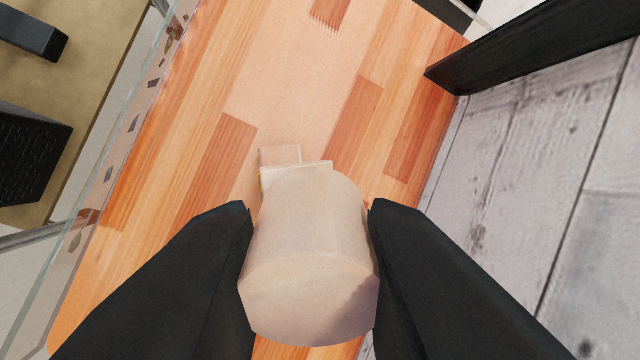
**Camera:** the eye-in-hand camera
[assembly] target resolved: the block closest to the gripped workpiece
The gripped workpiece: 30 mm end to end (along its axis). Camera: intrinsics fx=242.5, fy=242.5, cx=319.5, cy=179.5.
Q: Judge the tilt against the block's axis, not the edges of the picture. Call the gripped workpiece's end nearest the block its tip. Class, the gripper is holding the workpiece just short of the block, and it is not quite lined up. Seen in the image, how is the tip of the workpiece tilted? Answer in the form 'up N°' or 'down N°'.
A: up 28°
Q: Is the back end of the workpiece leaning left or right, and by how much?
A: Left, 11°
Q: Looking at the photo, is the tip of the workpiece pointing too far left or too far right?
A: It's pointing too far right.
